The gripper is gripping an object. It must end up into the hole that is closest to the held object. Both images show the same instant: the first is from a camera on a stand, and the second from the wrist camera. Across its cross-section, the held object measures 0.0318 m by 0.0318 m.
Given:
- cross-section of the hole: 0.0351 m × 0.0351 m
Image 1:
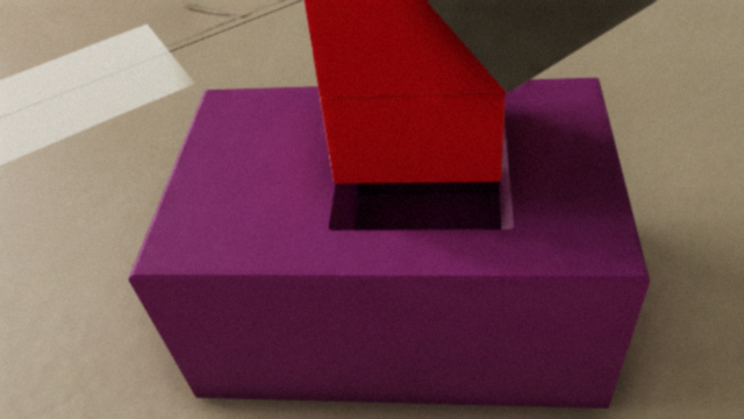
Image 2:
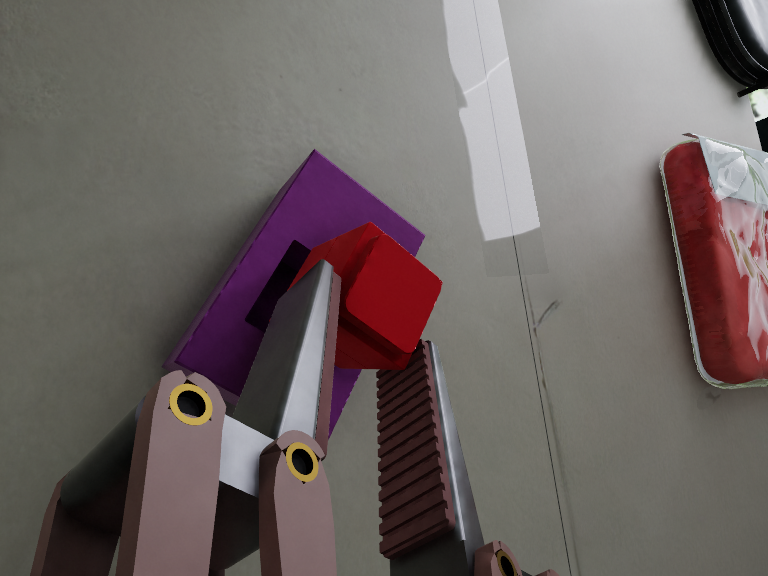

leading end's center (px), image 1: [419, 134]
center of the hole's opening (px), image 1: [422, 166]
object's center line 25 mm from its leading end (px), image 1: [413, 21]
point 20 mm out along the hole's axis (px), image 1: [417, 87]
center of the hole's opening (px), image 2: [311, 304]
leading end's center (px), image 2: [327, 308]
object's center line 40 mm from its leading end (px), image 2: [390, 294]
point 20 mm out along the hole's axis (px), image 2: [333, 295]
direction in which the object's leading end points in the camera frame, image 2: [-0.56, 0.13, 0.82]
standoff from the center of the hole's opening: 5 mm
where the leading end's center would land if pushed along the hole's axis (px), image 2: [322, 309]
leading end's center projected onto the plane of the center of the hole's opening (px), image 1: [420, 151]

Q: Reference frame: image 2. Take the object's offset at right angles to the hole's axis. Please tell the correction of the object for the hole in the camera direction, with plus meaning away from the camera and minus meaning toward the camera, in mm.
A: -3 mm

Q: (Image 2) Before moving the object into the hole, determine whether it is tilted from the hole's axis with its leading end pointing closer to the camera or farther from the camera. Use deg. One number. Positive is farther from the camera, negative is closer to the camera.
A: -3

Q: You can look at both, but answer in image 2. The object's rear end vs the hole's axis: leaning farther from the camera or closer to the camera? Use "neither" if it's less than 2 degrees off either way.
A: farther

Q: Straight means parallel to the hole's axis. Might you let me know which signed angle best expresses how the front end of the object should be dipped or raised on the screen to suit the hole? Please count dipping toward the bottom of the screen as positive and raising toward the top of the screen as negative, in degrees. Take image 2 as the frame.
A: +4°

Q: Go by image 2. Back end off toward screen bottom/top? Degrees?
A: Toward screen bottom, 4°

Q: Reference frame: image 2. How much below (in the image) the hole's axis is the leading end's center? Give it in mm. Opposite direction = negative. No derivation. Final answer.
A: 3

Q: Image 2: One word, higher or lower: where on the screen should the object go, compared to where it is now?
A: higher
